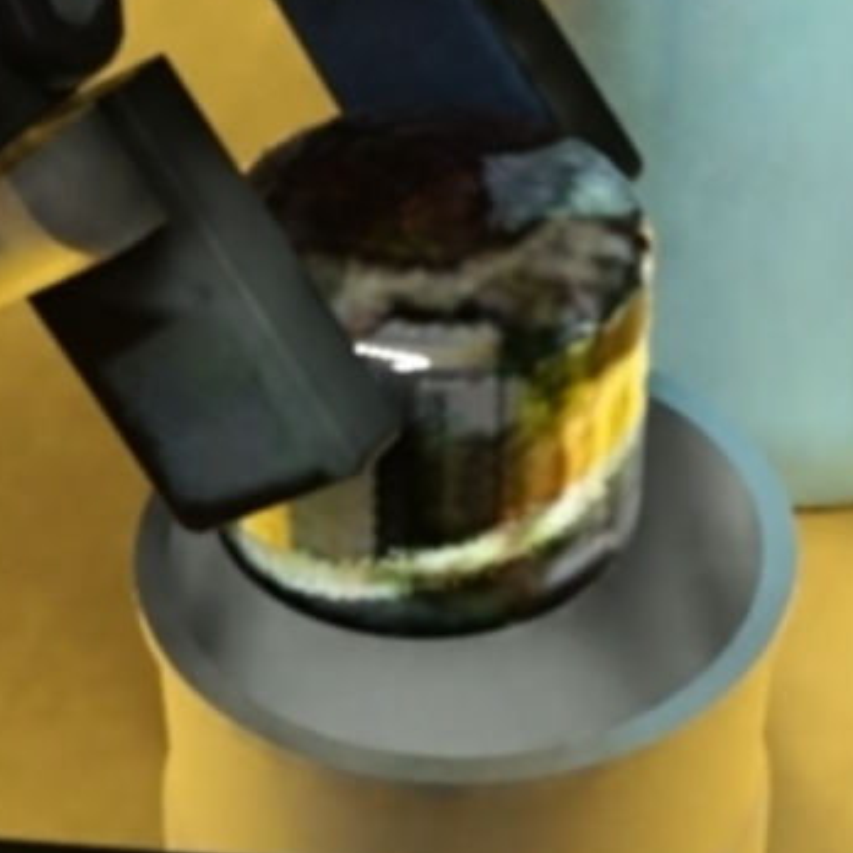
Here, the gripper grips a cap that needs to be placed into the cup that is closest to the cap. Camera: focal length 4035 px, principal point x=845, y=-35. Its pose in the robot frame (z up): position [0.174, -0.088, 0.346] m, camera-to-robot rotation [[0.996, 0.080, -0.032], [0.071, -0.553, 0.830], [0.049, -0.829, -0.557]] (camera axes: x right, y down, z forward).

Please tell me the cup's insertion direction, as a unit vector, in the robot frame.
[0.00, 0.00, -1.00]
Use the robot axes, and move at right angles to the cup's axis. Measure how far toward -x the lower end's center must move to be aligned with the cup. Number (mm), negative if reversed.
-4.2
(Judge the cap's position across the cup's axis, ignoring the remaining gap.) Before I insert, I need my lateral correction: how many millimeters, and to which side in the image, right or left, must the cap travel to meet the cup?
3.6 mm, right
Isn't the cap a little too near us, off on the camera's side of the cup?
No
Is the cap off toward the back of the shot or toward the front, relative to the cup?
Toward the back
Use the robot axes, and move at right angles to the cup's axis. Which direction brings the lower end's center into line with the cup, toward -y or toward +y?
-y
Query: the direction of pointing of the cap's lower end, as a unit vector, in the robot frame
[-0.01, -0.01, -1.00]
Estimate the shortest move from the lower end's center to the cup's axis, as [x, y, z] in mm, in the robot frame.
[4.2, -3.4, 0.0]
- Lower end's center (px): x=426, y=498
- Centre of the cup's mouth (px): x=468, y=551
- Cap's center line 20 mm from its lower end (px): x=425, y=319
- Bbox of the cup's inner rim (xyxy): [172, 362, 764, 764]
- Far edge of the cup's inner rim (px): x=465, y=361
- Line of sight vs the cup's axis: 48°
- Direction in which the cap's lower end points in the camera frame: [-0.05, 0.83, 0.55]
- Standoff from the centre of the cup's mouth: 2.7 mm
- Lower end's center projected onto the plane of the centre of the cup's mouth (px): x=426, y=521
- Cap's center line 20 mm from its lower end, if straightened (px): x=424, y=320
